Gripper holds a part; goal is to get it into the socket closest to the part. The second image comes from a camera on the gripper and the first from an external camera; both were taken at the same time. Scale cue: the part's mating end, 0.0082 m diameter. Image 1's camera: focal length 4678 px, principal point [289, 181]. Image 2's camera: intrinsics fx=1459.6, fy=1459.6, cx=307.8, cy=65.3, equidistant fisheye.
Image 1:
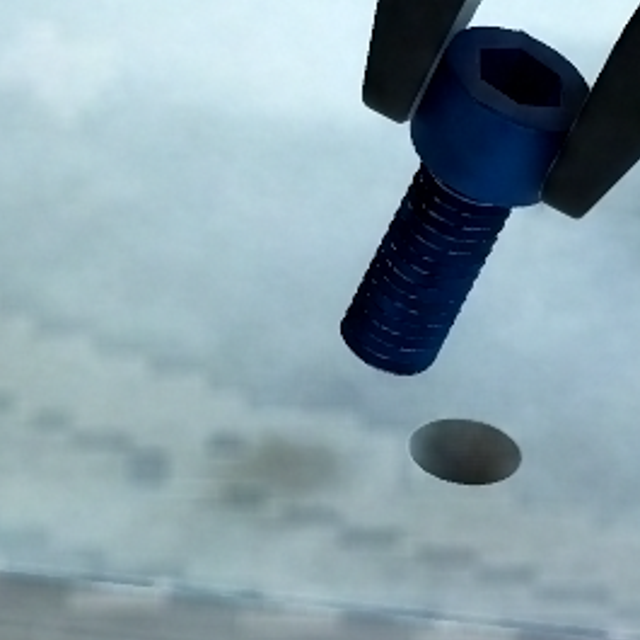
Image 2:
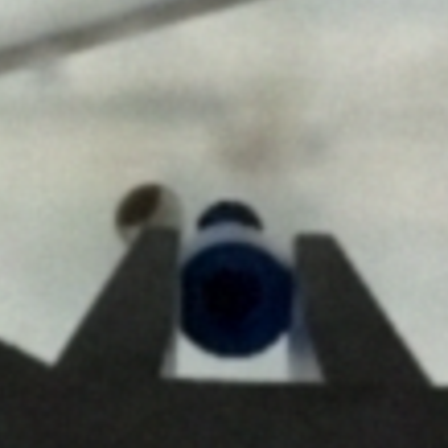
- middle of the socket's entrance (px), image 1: [464, 450]
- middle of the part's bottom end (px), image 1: [386, 345]
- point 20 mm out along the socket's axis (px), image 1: [496, 243]
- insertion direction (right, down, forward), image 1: [-0.11, 0.84, 0.52]
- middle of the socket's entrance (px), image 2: [151, 219]
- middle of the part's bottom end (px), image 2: [229, 232]
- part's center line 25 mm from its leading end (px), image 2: [230, 290]
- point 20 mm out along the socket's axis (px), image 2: [192, 261]
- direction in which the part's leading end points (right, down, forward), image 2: [-0.06, -0.13, 0.99]
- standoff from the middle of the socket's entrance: 7.8 mm
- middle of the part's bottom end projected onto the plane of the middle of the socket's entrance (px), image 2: [211, 217]
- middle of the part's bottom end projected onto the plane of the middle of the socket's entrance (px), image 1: [374, 424]
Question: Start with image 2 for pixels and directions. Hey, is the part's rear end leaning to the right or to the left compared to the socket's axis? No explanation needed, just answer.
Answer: left
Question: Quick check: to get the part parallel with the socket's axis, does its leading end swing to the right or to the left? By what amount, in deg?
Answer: left, 16°
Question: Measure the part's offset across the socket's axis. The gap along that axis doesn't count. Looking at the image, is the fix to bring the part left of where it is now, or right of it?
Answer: The fix is to bring it left.
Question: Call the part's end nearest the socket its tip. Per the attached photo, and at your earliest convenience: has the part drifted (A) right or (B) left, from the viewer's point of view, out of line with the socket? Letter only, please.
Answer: A
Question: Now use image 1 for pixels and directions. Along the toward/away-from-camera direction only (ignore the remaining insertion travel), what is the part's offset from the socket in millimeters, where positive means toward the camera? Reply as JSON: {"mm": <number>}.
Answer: {"mm": -1.7}
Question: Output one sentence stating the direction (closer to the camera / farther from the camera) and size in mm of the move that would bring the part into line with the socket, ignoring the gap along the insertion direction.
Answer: Move it 1.7 mm closer to the camera.
